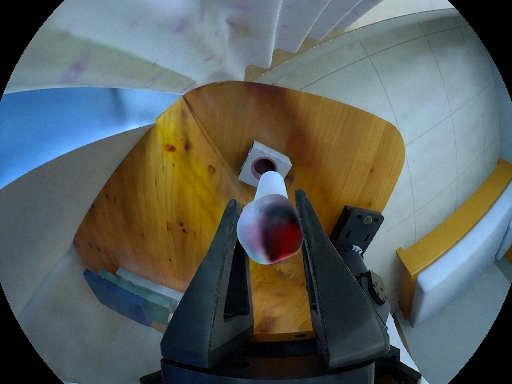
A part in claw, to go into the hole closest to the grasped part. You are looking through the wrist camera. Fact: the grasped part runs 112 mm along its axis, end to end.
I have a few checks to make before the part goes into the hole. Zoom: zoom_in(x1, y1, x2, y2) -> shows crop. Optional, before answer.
zoom_in(230, 140, 340, 250)
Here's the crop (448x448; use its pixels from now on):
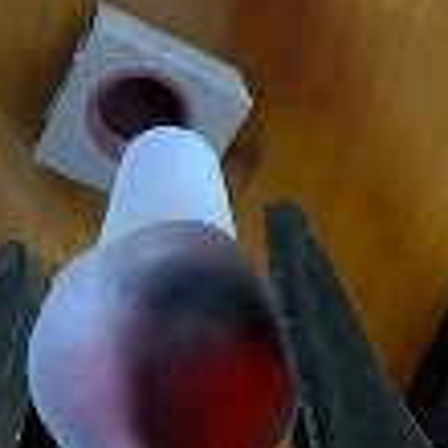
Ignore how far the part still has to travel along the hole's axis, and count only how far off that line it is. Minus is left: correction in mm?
-7.3 mm
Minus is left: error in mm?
7.3 mm
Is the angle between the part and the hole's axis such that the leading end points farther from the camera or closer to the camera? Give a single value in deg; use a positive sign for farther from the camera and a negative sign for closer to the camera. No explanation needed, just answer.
10
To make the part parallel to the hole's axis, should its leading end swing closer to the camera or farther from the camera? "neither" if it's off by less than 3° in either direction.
Closer
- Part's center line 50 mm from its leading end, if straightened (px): [180, 281]
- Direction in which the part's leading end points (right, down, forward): [0.08, -0.29, 0.96]
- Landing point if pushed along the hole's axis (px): [165, 126]
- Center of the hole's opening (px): [139, 118]
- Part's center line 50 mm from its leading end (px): [171, 240]
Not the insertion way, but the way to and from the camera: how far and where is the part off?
2.8 mm too far from the camera
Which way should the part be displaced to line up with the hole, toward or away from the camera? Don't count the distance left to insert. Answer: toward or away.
toward
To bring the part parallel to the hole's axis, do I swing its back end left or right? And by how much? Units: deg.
Right, 1°
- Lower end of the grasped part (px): [170, 173]
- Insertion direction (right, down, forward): [0.04, -0.44, 0.90]
